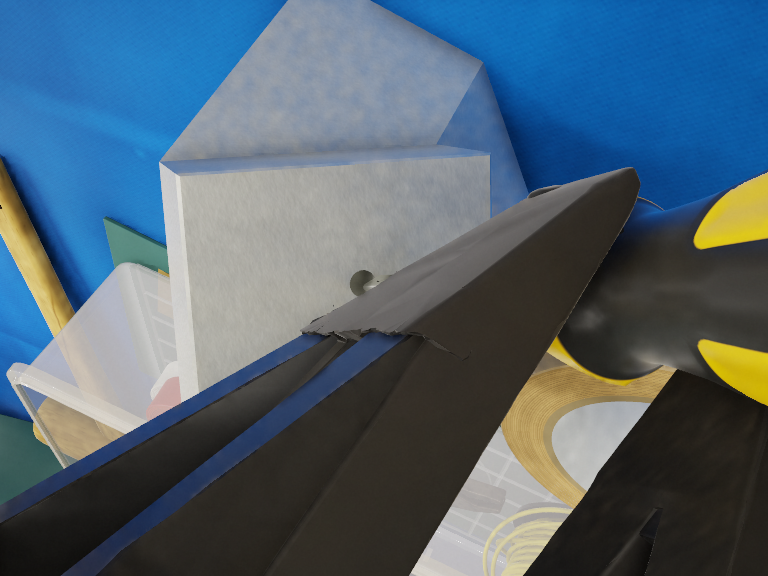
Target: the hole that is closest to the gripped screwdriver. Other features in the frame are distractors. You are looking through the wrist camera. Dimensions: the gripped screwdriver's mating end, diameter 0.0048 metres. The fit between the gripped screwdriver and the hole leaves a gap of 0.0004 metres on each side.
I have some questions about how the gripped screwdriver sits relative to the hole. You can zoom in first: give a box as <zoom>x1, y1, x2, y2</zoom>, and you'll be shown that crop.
<zoom>300, 250, 400, 350</zoom>
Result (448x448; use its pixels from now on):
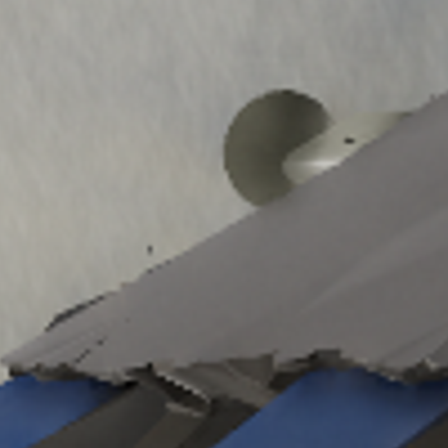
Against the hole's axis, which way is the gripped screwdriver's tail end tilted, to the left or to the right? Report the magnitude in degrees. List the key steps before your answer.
Leading end at [297, 166]
10 mm back along its center line: [379, 167]
If it were straight, that would be at [370, 213]
The difference has a component of 10.7 px to the right
At about 21.75 px/mm, that's 10.7 / 21.75 = 0.5 mm
Its tail end leans asin(0.5 / 10) = 3° that way, so its leading end points to the left
Answer: right, 3°
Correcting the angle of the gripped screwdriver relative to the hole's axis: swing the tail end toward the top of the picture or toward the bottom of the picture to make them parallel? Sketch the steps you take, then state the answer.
Leading end at [297, 166]
10 mm back along its center line: [379, 167]
If it were straight, that would be at [370, 213]
The difference has a component of 43.9 px toward the top of the picture
At about 22.42 px/mm, that's 43.9 / 22.42 = 2.0 mm
Its tail end leans asin(2.0 / 10) = 12° that way, so its leading end points toward the bottom of the picture
Answer: down
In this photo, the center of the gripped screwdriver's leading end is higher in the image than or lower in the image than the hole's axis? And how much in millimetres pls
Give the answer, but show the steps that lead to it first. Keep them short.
Leading end at [297, 166], hole at [281, 150]
Gap along the axis ≈ 1.8 mm
Pushed straight in, it lands at [284, 157]
Its miss has a component of 7.7 px toward the bottom of the picture
Scale that way ≈ 21.15 px/mm
Offset = 7.7 / 21.15 = 0.4 mm
Answer: lower, 0.4 mm
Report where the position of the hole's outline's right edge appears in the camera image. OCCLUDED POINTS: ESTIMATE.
[339, 146]
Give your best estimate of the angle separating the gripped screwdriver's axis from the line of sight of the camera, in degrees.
21°
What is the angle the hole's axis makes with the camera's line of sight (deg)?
22°
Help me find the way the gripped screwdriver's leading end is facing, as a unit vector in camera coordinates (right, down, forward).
[-0.37, -0.01, 0.93]
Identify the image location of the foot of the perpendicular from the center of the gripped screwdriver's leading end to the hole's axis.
[293, 158]
